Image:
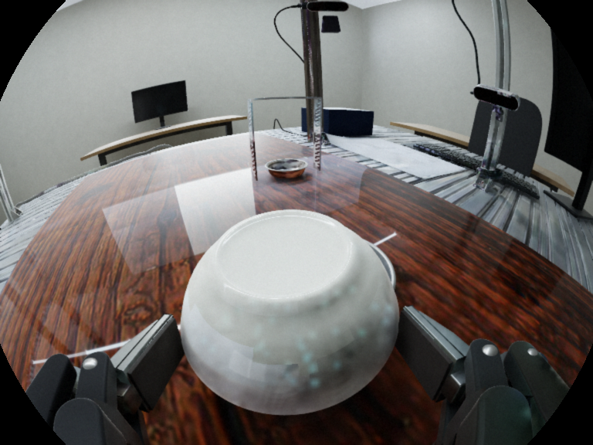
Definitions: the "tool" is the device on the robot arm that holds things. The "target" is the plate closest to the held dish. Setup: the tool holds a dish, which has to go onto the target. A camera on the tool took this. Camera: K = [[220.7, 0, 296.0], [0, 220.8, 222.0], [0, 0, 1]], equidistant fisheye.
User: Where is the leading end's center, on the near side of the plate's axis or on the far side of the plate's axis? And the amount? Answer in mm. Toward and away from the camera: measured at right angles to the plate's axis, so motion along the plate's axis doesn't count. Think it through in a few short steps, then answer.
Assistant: Leading end at [288, 301], plate at [332, 267]
Gap along the axis ≈ 9.2 mm
Pushed straight on, it lands at [289, 313]
Its miss has a component of 48.1 px to the near side
Scale that way ≈ 1.41 px/mm
Offset = 48.1 / 1.41 = 34.1 mm
Answer: near side, 34.1 mm

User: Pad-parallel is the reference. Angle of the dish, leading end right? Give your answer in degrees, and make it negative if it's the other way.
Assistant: 2

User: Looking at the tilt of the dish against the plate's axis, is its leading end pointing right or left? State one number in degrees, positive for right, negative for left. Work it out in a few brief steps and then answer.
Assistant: Leading end at [288, 301]
30 mm back along its center line: [283, 249]
If it were straight, that would be at [285, 249]
The difference has a component of 2.2 px left
At about 2.77 px/mm, that's 2.2 / 2.77 = 0.8 mm
Its back end leans asin(0.8 / 30) = 2° that way, so its leading end points right
Answer: 2

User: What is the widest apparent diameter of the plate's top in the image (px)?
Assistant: 129 px

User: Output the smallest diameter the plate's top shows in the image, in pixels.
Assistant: 91 px

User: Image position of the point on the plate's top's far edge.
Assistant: [331, 230]

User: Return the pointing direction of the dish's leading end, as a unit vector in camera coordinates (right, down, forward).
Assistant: [0.04, 0.85, 0.52]

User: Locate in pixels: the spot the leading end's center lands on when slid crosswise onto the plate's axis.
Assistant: [334, 255]

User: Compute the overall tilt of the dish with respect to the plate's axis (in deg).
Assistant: 2°
